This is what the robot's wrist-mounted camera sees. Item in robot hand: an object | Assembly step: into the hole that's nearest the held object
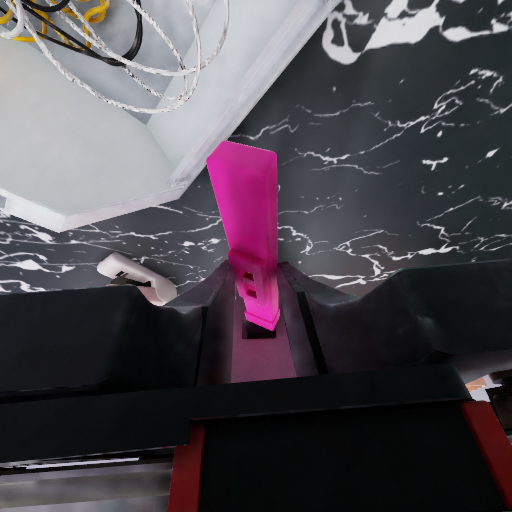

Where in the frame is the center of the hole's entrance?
(258, 327)
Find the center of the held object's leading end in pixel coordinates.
(263, 317)
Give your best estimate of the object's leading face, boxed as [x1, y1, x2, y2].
[245, 304, 280, 331]
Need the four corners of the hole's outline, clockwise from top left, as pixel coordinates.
(242, 317), (275, 316), (276, 338), (241, 339)
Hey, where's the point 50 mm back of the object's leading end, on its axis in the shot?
(259, 290)
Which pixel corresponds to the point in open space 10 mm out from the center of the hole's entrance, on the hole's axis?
(257, 322)
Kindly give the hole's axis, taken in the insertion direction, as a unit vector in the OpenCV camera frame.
[0.10, 0.63, 0.77]
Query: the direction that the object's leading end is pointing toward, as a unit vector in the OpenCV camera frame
[0.07, 0.54, 0.84]
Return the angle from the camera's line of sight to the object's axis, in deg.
20°
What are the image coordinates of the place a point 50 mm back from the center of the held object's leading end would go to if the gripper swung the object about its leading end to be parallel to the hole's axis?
(257, 284)
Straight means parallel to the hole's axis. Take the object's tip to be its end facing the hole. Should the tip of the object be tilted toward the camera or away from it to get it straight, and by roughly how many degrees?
Toward the camera, 6°
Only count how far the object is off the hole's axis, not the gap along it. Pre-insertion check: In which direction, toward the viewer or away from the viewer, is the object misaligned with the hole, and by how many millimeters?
Away from the viewer, 4.3 mm
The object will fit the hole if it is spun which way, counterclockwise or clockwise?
counterclockwise
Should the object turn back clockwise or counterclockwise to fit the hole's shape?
counterclockwise
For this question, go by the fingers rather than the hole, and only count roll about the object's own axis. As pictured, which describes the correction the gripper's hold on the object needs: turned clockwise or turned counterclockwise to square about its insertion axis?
It needs to be turned counterclockwise.
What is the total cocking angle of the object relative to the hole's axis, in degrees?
6°
